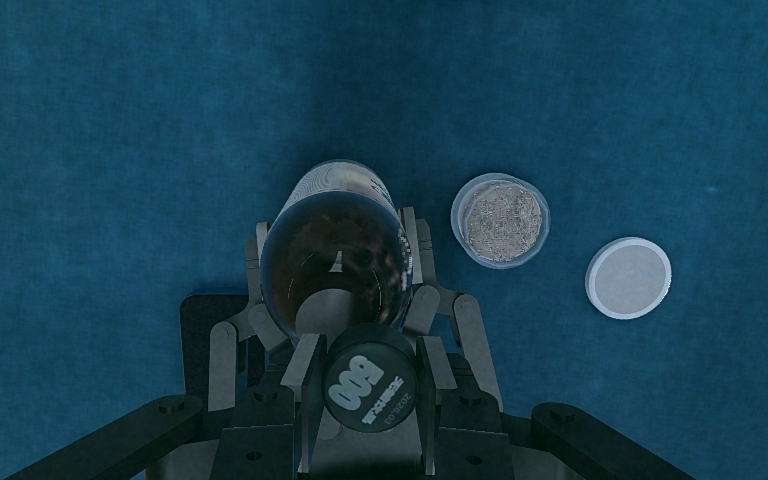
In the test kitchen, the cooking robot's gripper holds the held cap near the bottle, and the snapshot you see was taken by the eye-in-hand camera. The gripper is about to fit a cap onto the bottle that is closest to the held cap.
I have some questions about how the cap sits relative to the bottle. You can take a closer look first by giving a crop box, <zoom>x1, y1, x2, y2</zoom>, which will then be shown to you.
<zoom>260, 240, 480, 460</zoom>
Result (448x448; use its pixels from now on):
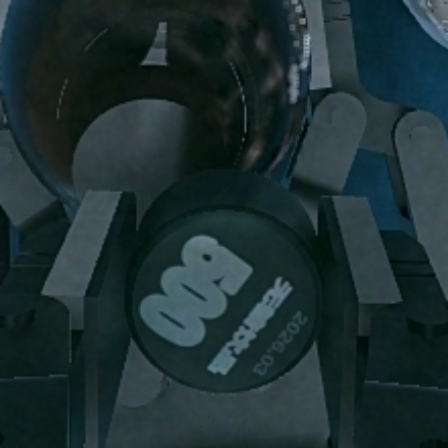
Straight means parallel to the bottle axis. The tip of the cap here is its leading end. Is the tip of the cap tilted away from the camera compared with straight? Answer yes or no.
yes
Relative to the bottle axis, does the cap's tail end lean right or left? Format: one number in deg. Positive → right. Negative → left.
-3
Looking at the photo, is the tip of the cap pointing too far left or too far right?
It's pointing too far right.
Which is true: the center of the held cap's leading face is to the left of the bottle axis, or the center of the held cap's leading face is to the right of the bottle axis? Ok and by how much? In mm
12 mm right
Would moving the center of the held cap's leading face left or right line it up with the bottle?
left
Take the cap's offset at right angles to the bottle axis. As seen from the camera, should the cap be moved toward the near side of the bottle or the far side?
near
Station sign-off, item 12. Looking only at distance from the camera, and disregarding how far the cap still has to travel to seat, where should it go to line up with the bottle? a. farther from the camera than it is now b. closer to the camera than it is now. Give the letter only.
b
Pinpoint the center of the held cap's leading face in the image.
(226, 255)
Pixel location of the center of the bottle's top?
(149, 172)
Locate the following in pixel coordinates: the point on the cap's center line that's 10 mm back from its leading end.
(225, 285)
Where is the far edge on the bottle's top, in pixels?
(151, 242)
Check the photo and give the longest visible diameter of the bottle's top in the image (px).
156
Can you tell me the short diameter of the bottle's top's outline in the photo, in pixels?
143
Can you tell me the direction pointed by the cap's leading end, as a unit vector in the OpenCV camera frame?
[-0.01, -0.19, 0.98]
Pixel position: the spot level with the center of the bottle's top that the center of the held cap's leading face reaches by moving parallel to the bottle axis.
(224, 230)
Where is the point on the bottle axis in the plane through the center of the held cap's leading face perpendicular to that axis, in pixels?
(148, 194)
